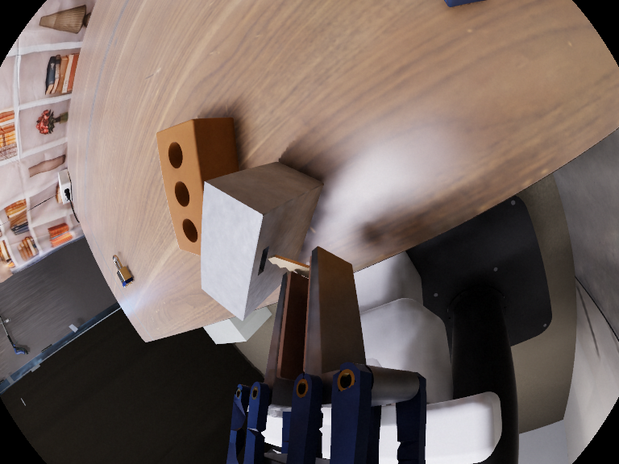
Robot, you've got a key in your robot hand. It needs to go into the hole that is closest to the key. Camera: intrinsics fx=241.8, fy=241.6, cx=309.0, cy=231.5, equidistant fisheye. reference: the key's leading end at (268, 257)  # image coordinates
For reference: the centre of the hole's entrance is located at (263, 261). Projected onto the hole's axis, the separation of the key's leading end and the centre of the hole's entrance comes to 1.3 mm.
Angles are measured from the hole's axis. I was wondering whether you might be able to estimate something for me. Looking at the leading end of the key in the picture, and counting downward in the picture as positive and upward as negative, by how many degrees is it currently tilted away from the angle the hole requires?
+13°

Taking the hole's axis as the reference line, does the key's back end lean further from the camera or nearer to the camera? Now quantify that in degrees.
Further, 18°

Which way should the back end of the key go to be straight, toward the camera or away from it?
Toward the camera, by 18°.

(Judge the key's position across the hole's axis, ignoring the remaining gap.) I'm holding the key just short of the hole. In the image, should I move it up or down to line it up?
down

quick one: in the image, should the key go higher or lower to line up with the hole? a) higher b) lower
b
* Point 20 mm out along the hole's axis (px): (295, 281)
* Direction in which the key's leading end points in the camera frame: [-0.94, -0.33, -0.09]
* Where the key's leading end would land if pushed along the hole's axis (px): (266, 256)
